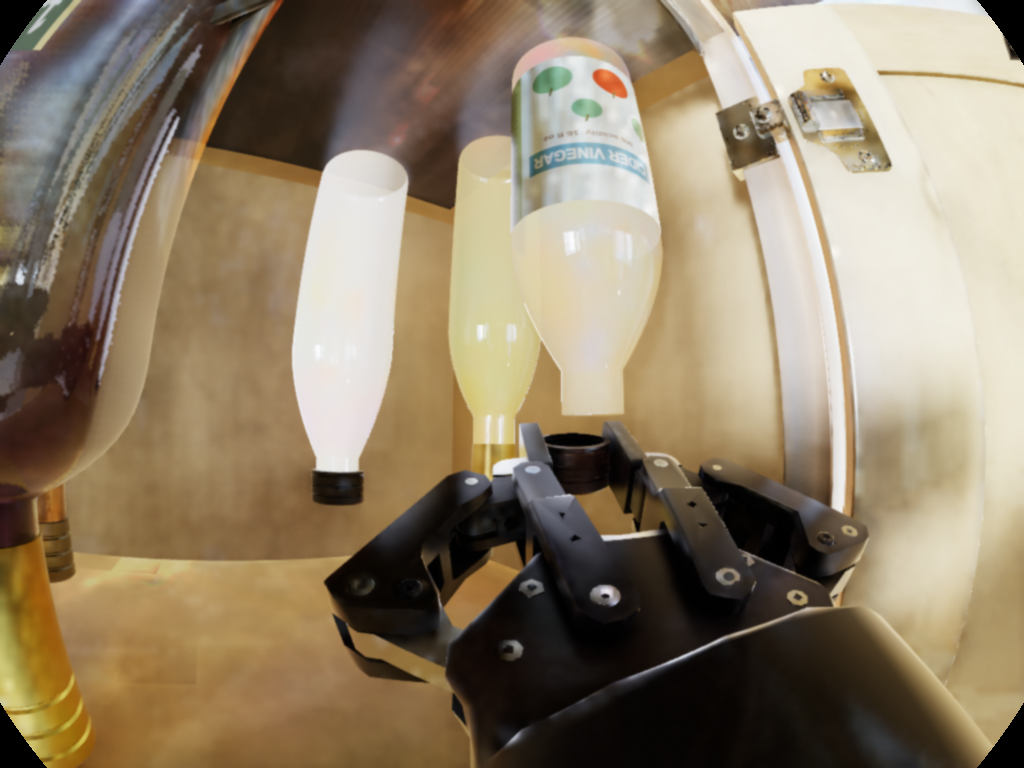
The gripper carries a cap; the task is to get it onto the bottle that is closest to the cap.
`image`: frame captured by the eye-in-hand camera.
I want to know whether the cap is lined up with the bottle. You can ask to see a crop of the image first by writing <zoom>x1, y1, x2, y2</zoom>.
<zoom>490, 380, 660, 550</zoom>
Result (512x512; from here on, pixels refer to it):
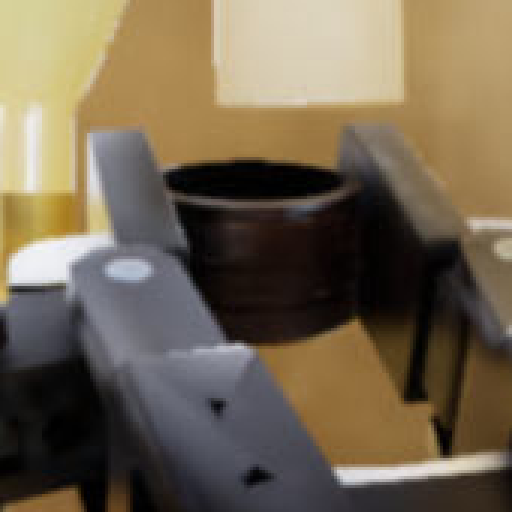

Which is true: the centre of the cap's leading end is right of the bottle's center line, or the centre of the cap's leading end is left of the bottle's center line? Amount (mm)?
7.9 mm left

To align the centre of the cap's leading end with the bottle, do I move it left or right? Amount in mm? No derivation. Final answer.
7.9 mm right

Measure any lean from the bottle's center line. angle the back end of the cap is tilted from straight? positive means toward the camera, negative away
-12°

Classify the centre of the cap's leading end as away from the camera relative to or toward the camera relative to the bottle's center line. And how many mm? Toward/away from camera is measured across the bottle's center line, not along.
Unclear from this view: somewhere between 21.0 mm toward and 5.0 mm away. A closer look or another angle would help.

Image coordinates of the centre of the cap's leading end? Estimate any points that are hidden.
(251,179)

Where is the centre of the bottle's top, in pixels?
(310,103)

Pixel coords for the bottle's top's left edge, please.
(215,105)

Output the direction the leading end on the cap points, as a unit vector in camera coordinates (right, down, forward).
[-0.01, -1.00, -0.08]

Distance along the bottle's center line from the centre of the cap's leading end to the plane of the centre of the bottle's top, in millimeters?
9.9 mm

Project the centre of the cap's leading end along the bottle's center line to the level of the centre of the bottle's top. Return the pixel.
(250,103)
